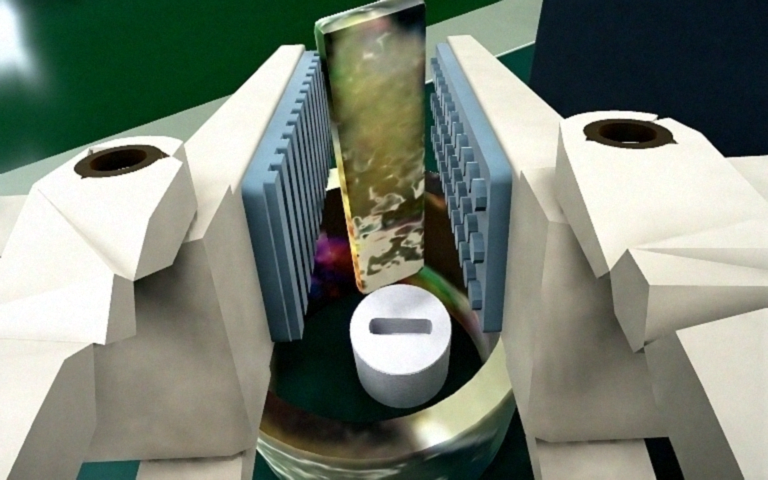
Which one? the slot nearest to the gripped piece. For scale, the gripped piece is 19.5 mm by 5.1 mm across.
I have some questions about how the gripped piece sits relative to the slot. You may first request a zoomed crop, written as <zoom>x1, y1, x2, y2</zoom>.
<zoom>250, 100, 620, 470</zoom>
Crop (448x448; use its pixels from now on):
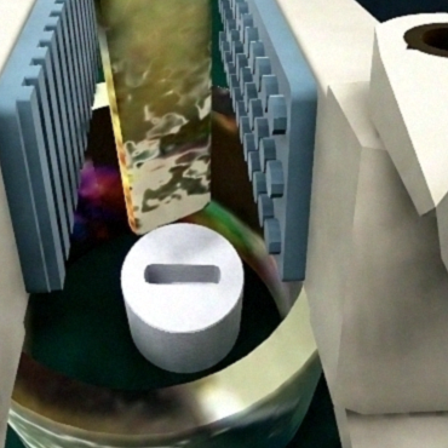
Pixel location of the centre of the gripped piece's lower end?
[170, 215]
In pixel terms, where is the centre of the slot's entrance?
[182, 274]
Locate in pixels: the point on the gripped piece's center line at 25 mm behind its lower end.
[165, 148]
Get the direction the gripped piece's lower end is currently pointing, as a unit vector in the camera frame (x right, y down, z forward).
[0.05, 0.60, 0.80]
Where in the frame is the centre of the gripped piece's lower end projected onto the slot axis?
[179, 213]
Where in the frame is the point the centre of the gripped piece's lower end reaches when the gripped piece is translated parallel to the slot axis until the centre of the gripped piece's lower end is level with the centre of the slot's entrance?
[174, 276]
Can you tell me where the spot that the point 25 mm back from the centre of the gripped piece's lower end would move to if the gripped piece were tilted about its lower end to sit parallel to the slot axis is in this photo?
[165, 147]
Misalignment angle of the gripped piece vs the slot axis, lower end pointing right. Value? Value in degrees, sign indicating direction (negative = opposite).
0
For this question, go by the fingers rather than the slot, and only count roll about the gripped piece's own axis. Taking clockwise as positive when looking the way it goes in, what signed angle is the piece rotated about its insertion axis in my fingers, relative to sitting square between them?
-23°
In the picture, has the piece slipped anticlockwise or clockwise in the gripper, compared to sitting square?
anticlockwise
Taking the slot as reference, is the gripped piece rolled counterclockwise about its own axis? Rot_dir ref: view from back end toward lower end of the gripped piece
Yes
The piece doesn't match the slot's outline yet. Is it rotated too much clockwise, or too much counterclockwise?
It's rotated too much counterclockwise.
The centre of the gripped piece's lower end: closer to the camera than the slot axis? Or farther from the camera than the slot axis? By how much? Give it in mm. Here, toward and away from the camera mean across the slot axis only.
0.5 mm closer
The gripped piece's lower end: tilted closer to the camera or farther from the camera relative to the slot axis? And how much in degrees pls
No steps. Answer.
1° farther
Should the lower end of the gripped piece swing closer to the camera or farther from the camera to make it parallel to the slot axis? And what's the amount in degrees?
1° closer
